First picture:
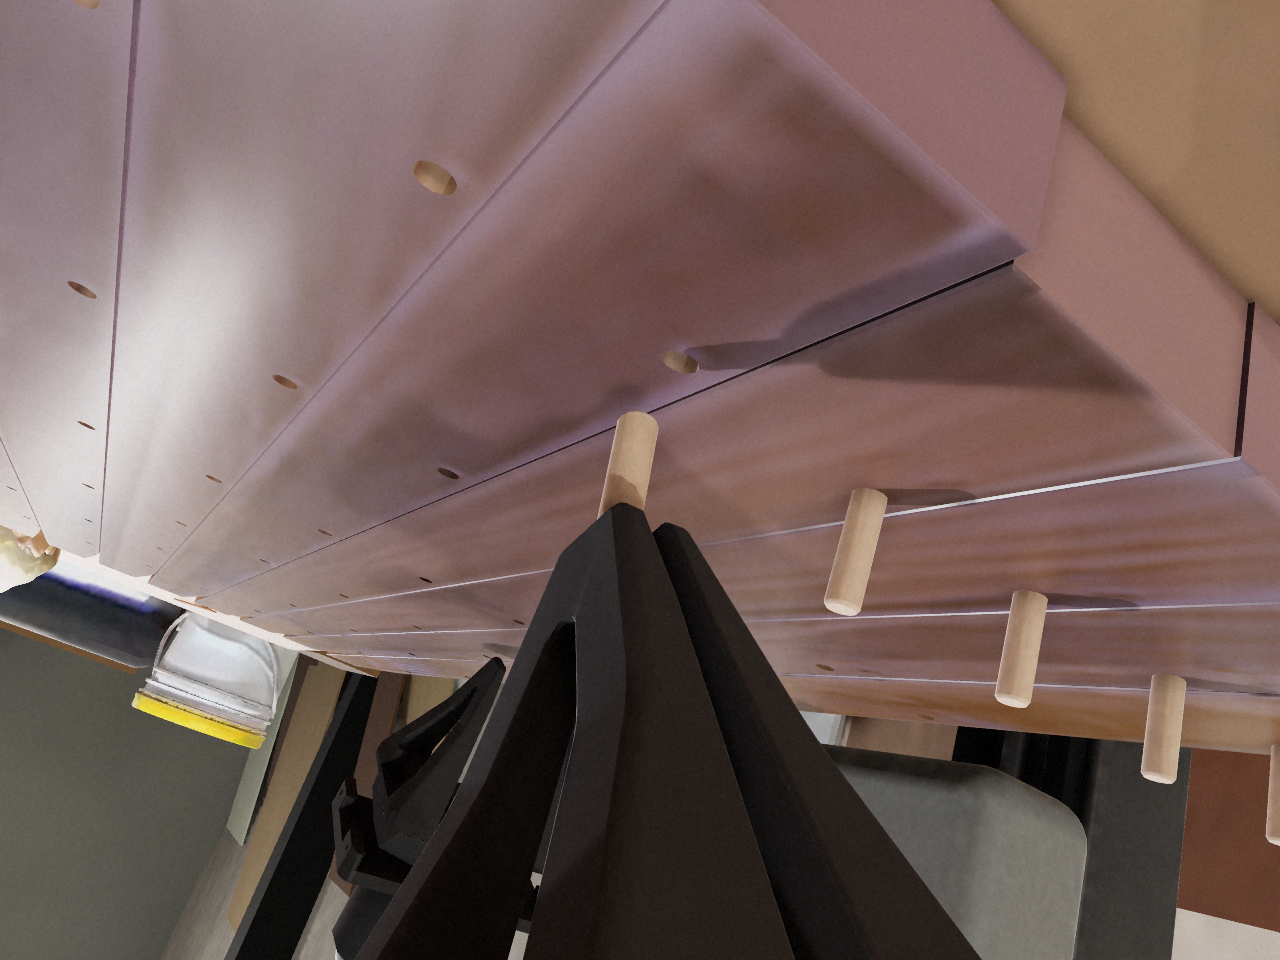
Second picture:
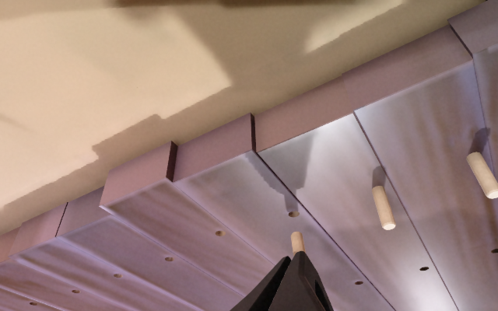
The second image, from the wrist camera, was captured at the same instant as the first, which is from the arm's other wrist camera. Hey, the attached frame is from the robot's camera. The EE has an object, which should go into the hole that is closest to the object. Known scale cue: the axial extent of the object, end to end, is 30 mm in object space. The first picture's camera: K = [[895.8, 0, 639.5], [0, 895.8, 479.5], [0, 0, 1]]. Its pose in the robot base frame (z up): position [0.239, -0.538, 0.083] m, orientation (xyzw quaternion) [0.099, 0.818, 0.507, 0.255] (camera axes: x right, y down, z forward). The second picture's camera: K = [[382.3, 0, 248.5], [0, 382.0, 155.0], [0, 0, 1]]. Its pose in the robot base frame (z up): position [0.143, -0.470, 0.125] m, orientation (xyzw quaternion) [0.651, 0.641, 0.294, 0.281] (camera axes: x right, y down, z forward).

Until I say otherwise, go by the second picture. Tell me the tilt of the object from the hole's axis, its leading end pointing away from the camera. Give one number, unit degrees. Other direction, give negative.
9

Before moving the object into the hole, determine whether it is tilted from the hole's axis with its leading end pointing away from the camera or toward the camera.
Away

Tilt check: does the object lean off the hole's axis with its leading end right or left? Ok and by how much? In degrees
Left, 2 degrees

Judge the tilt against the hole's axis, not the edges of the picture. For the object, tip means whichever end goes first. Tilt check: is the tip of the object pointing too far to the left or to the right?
left

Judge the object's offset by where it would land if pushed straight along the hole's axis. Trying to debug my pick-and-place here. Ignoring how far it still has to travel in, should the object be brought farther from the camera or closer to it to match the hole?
Closer

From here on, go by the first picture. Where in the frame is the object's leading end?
(639, 419)

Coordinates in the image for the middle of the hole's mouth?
(680, 362)

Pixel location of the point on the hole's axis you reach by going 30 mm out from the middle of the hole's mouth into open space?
(608, 560)

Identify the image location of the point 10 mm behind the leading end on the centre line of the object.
(626, 484)

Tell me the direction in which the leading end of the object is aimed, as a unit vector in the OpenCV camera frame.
[0.17, -0.89, 0.43]

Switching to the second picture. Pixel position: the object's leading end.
(296, 234)

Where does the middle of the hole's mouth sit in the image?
(293, 214)

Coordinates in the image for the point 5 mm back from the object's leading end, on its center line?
(297, 243)

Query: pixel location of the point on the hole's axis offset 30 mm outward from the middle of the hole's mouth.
(301, 272)

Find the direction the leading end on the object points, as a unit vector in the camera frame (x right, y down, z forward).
[-0.03, -0.62, 0.79]

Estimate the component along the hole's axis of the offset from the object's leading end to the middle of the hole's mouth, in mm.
9.2 mm

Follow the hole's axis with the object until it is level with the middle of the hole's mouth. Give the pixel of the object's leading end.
(294, 218)

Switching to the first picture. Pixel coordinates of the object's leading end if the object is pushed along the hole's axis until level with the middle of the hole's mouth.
(659, 363)
